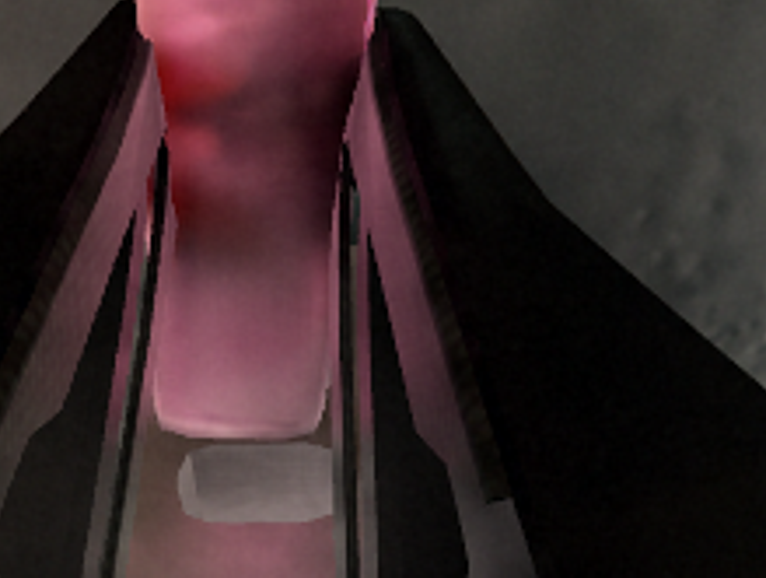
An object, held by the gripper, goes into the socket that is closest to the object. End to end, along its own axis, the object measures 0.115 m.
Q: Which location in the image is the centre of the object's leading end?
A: (239, 404)
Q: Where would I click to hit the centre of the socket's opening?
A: (259, 482)
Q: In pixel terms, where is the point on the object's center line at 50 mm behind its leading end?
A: (249, 124)
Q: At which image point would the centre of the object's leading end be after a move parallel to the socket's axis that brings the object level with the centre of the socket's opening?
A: (245, 467)
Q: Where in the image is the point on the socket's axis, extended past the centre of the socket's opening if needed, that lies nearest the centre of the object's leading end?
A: (254, 421)
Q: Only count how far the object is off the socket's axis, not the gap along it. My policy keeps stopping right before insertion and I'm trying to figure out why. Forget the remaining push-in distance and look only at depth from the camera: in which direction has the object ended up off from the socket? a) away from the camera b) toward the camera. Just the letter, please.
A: a
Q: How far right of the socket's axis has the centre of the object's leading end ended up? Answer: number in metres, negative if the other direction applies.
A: -0.0017
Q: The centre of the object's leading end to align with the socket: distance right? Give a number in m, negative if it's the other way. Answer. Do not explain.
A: 0.0017
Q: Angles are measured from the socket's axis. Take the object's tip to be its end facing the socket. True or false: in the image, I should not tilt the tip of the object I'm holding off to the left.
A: True
